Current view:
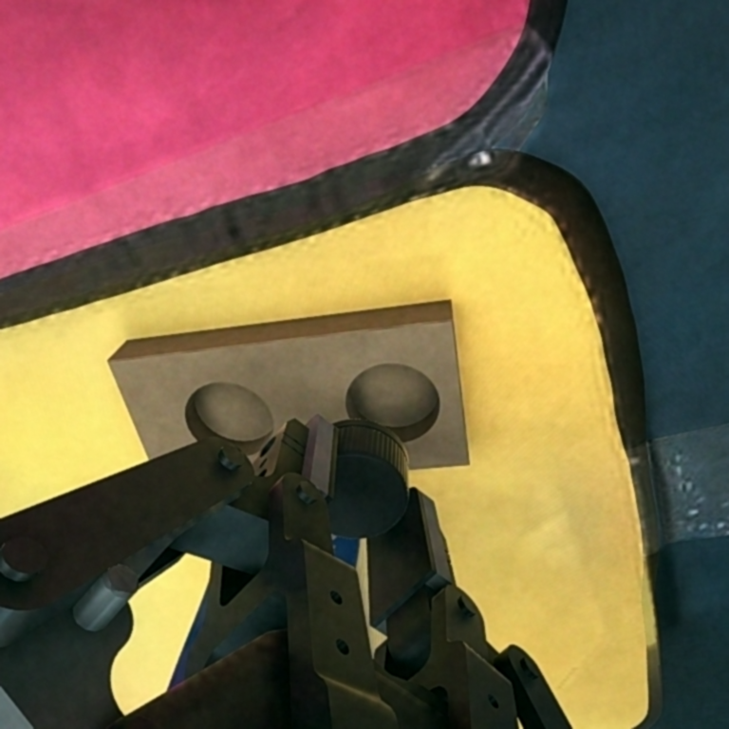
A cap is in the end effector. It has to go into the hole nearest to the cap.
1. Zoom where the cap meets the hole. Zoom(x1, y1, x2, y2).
zoom(240, 290, 480, 530)
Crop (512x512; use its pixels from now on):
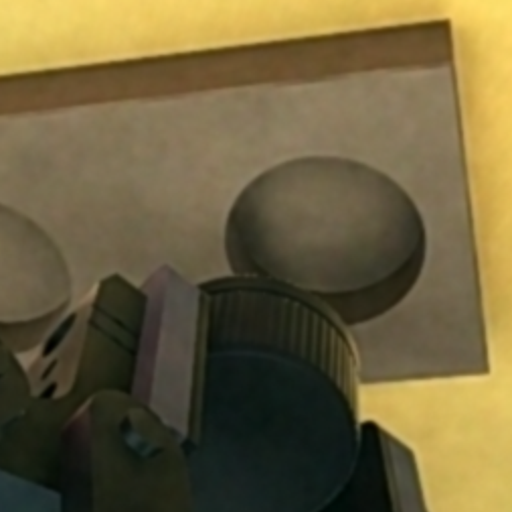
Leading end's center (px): (249, 367)
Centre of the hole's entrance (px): (324, 244)
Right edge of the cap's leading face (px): (357, 379)
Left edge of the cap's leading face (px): (141, 354)
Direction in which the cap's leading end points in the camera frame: [0.05, -0.44, 0.90]
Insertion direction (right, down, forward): [0.09, -0.48, 0.87]
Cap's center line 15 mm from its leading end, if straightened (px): (238, 439)
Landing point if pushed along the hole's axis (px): (270, 240)
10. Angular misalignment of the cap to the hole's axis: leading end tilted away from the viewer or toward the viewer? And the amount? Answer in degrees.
Away, 2.9°
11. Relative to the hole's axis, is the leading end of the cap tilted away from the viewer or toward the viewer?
Away
